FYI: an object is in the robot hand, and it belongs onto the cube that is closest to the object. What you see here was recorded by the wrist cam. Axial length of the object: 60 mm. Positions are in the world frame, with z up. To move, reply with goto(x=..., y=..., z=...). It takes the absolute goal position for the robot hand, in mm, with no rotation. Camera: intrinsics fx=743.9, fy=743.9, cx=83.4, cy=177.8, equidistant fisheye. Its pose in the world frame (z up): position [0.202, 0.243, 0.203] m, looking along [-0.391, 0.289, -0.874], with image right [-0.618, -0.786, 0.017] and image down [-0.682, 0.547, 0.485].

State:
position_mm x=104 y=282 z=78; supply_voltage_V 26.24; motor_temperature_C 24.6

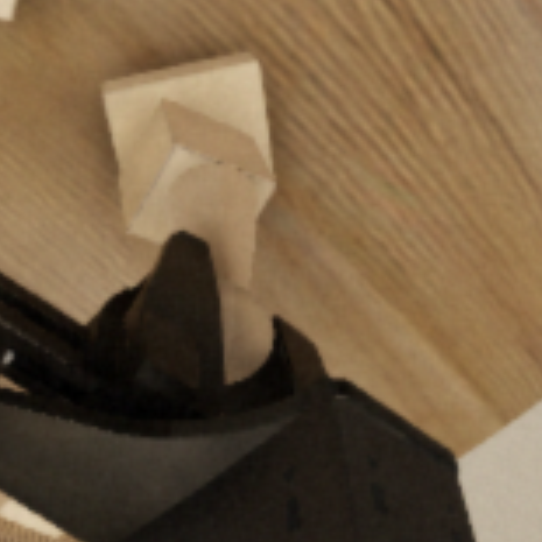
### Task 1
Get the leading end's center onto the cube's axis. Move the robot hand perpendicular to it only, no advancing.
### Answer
goto(x=103, y=285, z=78)
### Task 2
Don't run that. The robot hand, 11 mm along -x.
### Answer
goto(x=93, y=282, z=78)
